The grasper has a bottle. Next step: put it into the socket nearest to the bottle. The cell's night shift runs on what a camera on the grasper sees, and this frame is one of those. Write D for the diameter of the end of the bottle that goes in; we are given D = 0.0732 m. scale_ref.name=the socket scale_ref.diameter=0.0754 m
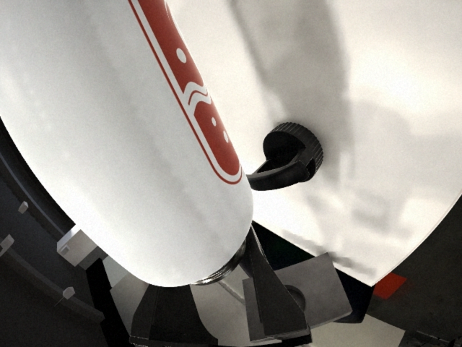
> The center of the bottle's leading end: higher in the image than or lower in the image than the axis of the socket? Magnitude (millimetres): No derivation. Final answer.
16.7 mm lower

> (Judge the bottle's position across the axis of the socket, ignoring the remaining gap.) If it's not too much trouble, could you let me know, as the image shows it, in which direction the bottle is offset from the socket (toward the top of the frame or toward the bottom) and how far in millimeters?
Toward the bottom of the frame, 16.7 mm

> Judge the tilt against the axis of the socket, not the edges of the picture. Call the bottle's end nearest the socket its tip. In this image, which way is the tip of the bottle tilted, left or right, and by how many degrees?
Right, 1.6 degrees

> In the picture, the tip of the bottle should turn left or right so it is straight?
left

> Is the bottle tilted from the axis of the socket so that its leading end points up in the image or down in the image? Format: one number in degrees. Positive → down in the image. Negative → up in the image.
1.1

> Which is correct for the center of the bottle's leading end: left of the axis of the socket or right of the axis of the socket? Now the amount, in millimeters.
21.7 mm left

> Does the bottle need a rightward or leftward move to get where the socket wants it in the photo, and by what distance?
Rightward, 21.7 mm
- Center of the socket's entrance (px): (282, 305)
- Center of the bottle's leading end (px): (208, 249)
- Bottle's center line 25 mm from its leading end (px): (190, 228)
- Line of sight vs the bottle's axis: 43.7°
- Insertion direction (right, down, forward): [0.35, 0.76, 0.54]
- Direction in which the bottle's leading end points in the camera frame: [0.37, 0.77, 0.52]
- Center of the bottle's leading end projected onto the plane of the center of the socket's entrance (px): (270, 316)
